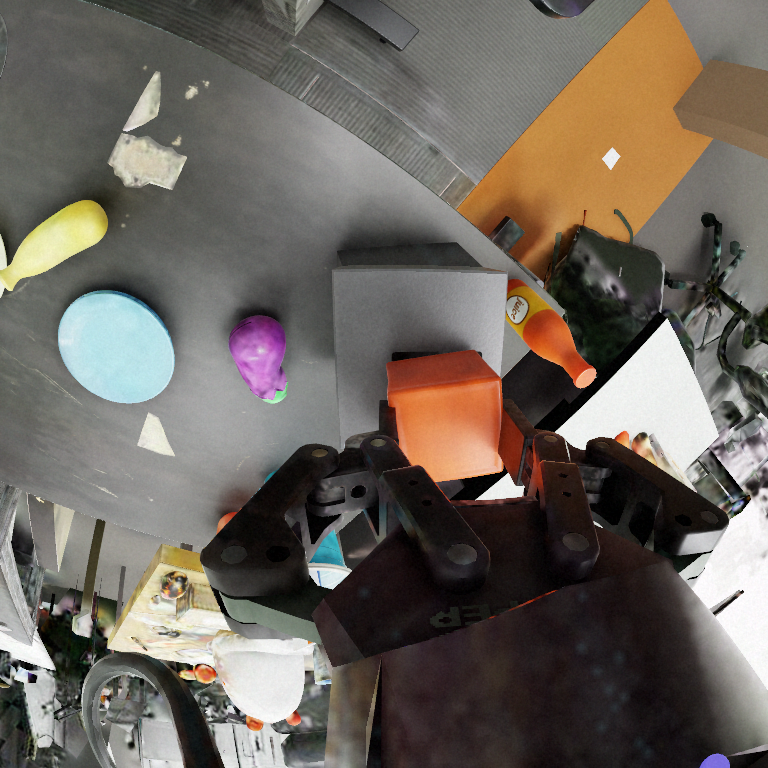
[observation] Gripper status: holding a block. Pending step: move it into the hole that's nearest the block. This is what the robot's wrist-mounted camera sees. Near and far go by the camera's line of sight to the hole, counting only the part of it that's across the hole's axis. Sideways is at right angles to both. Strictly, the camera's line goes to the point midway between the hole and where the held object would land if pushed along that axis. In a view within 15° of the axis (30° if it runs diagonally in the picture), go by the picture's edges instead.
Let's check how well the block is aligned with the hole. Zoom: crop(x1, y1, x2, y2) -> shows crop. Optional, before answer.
crop(360, 310, 520, 470)
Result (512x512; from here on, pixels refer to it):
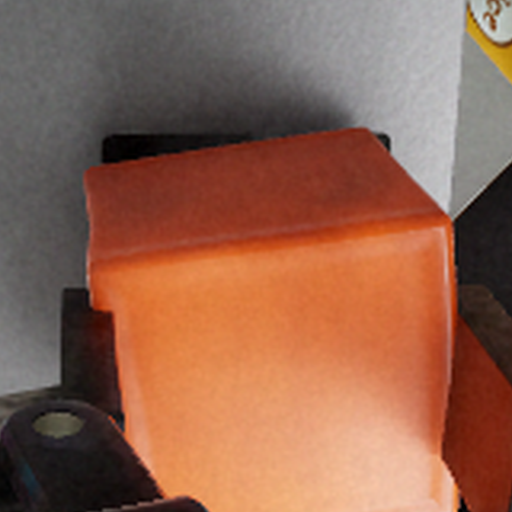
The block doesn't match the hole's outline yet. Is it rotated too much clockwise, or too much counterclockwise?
It's rotated too much counterclockwise.
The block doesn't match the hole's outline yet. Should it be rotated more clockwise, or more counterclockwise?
It should be rotated more clockwise.
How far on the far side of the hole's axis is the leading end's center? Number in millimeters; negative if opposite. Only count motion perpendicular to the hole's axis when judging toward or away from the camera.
0.2
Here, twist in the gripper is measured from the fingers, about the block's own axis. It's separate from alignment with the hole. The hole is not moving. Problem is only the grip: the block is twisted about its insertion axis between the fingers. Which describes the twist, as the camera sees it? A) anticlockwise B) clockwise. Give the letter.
A
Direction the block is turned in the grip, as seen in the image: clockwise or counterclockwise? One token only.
counterclockwise
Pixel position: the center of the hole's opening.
[242, 269]
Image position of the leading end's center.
[240, 275]
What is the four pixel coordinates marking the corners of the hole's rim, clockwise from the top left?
[99, 132], [392, 133], [370, 391], [98, 396]
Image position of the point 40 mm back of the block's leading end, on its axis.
[279, 386]
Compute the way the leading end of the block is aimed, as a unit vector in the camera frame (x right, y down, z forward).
[-0.01, -0.35, 0.94]
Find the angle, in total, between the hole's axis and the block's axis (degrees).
0.9°
